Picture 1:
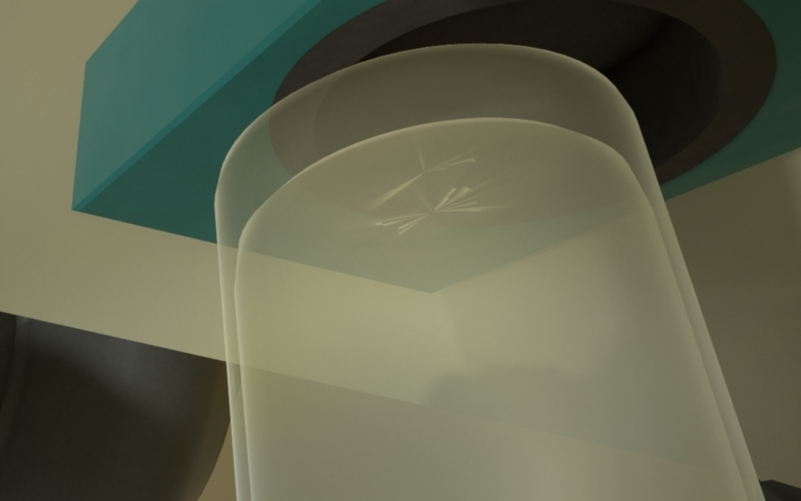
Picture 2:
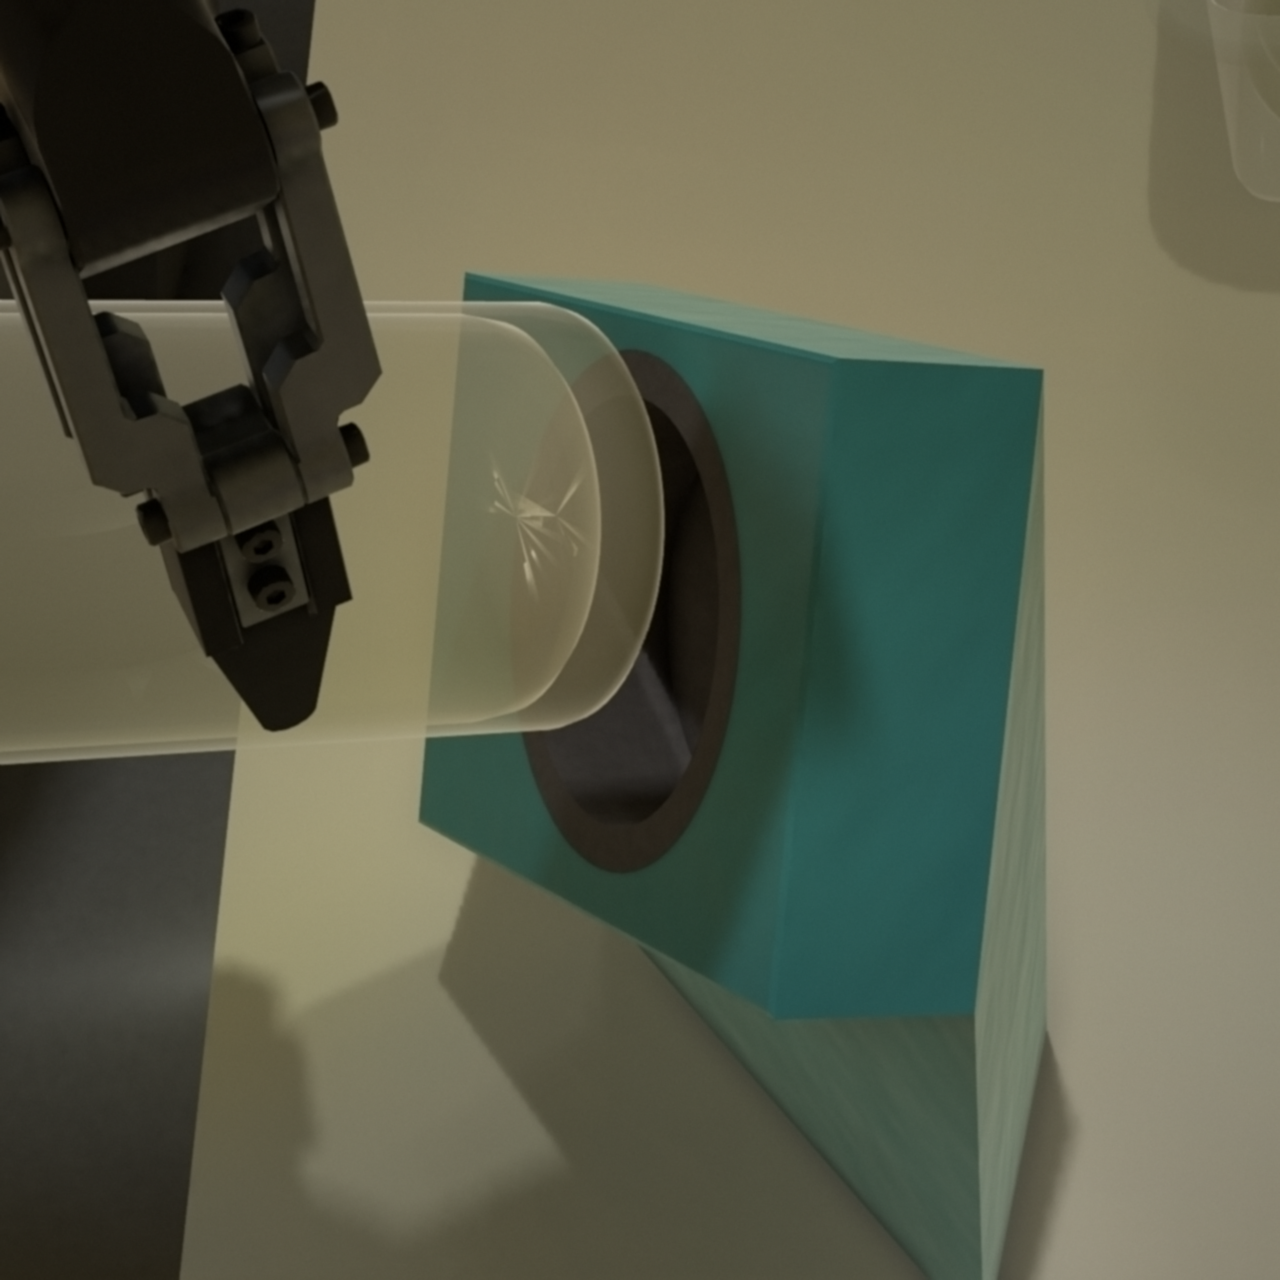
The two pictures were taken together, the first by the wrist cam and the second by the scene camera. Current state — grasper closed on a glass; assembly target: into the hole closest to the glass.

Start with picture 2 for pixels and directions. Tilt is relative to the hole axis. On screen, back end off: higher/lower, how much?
Lower, 3°

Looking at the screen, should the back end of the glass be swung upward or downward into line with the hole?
upward

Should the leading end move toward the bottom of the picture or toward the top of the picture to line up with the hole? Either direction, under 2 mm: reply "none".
down

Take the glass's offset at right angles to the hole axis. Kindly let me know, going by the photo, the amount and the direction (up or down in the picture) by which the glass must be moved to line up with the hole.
Down, 14 mm

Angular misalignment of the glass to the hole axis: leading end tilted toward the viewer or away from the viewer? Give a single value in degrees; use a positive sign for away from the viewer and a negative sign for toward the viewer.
6

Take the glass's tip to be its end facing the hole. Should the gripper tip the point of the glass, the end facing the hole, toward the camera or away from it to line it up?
Toward the camera

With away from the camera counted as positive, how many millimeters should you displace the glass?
-6 mm

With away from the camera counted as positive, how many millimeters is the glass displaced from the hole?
6 mm

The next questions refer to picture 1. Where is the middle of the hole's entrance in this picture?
[514, 130]

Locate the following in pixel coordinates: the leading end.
[423, 165]

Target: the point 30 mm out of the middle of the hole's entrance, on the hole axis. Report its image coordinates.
[538, 312]

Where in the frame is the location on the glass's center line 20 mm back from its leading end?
[447, 286]

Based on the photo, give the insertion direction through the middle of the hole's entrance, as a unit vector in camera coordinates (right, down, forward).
[-0.06, -0.93, 0.36]

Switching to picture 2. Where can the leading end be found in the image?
[562, 515]

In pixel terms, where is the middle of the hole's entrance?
[619, 611]

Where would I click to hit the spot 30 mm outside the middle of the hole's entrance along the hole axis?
[430, 607]

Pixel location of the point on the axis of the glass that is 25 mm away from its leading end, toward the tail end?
[412, 519]

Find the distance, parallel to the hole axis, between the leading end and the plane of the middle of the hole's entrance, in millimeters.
7 mm

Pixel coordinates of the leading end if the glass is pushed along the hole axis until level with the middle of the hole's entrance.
[602, 516]

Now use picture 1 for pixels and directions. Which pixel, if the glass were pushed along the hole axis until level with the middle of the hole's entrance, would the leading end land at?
[420, 127]

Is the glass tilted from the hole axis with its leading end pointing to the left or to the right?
left

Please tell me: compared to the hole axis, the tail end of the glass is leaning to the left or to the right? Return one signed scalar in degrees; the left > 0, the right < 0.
-6

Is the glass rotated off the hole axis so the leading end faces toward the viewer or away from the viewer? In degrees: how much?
away, 2°

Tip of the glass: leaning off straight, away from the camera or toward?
Away
